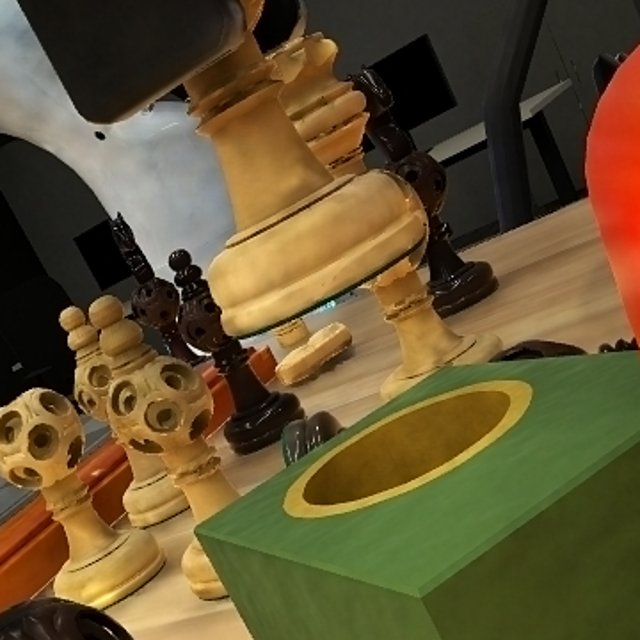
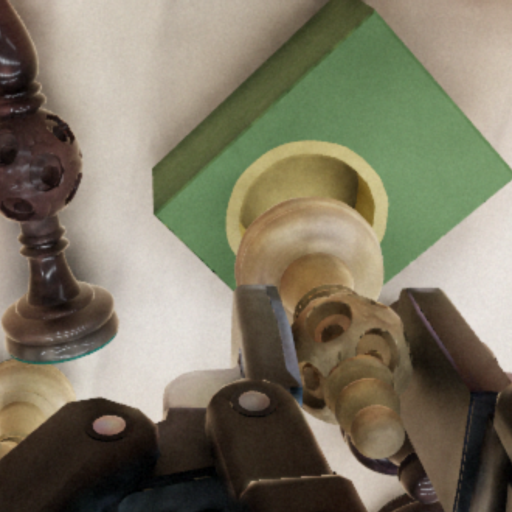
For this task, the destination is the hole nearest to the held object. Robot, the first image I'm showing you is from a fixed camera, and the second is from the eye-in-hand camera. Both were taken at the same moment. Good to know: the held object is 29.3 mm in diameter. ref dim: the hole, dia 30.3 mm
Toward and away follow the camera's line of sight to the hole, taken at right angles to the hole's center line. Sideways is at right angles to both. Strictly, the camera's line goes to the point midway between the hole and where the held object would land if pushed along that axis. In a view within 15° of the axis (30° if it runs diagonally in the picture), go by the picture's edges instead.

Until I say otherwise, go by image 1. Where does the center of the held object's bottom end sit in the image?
(326, 288)
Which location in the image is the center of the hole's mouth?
(403, 446)
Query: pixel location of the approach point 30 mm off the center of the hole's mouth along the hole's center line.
(304, 243)
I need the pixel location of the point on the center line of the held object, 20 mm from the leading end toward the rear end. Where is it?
(257, 149)
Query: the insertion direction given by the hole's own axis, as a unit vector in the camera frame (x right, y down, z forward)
[0.47, 0.85, 0.24]
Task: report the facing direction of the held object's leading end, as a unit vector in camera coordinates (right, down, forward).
[0.47, 0.85, 0.23]
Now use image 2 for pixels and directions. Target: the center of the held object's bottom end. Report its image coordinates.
(306, 262)
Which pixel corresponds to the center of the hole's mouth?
(306, 218)
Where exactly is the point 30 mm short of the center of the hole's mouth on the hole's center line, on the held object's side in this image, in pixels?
(330, 270)
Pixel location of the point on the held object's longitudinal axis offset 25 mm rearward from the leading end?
(328, 316)
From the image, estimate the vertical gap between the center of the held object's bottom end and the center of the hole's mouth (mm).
23.1
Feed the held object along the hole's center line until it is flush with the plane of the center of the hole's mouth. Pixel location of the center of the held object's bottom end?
(290, 223)
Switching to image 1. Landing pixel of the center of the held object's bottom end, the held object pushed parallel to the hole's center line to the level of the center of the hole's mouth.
(400, 439)
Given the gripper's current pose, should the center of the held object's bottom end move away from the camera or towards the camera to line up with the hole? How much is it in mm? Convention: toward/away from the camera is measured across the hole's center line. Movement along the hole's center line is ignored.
3.8 mm towards
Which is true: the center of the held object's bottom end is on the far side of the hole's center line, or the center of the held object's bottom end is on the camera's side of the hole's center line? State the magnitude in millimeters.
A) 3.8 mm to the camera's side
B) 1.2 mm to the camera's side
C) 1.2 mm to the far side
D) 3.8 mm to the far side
D
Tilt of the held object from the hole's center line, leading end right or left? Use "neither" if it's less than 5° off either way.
neither
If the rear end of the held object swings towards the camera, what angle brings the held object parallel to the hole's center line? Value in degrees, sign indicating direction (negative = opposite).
0
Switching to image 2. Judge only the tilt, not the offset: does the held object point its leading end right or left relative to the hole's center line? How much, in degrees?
0°
